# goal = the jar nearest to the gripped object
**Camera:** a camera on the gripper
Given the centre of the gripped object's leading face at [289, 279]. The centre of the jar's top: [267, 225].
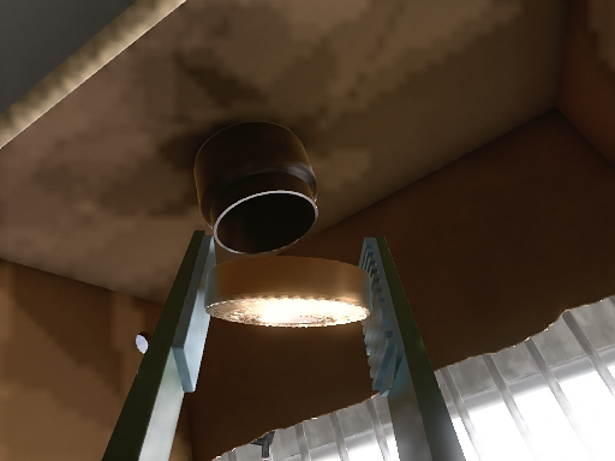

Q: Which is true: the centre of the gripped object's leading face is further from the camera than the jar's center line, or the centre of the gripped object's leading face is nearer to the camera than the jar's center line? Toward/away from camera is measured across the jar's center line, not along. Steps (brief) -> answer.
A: Leading end at [289, 279], jar at [267, 225]
Gap along the axis ≈ 37.7 mm
Pushed straight on, it lands at [266, 195]
Its miss has a component of 29.4 px nearer to the camera
Scale that way ≈ 1.41 px/mm
Offset = 29.4 / 1.41 = 20.9 mm
Answer: Nearer
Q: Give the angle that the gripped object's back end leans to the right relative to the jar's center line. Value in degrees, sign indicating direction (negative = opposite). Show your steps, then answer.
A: Leading end at [289, 279]
10 mm back along its center line: [288, 308]
If it were straight, that would be at [297, 306]
The difference has a component of 8.8 px to the left
At about 3.04 px/mm, that's 8.8 / 3.04 = 2.9 mm
Its back end leans asin(2.9 / 10) = 17° that way, so its leading end points to the right
Answer: -17
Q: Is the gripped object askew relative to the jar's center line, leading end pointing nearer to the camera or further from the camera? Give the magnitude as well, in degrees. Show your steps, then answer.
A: If it were straight, the gripped object would be seen about 65° from end-on
It's seen about 76° from end-on
Its back end leans 76 - 65 = 11° further from the camera, so its leading end points nearer to the camera
Answer: Nearer, 11 deg
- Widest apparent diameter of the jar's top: 107 px
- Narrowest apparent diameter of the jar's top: 60 px
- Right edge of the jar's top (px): [318, 211]
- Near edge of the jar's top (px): [258, 193]
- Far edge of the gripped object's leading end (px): [297, 295]
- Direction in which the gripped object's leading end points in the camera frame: [0.01, -0.93, 0.36]
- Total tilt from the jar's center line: 20 deg
